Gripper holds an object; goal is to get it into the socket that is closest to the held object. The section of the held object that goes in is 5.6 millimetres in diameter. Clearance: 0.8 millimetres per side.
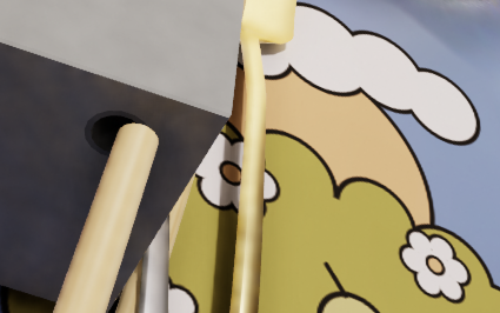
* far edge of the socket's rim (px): (114, 153)
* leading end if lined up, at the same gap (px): (113, 155)
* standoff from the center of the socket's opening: 3.7 mm
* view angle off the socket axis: 46°
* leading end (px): (139, 134)
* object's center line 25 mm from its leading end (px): (88, 286)

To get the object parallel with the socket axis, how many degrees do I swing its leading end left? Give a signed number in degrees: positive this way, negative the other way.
6

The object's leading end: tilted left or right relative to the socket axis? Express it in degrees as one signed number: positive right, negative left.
6
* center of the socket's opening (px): (117, 135)
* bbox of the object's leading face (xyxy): [119, 118, 159, 149]
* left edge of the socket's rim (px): (90, 130)

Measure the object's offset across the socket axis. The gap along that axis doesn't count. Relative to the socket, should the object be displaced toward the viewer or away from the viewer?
Away from the viewer

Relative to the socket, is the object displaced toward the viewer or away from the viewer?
Toward the viewer
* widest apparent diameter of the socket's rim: 53 px
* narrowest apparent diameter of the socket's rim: 38 px
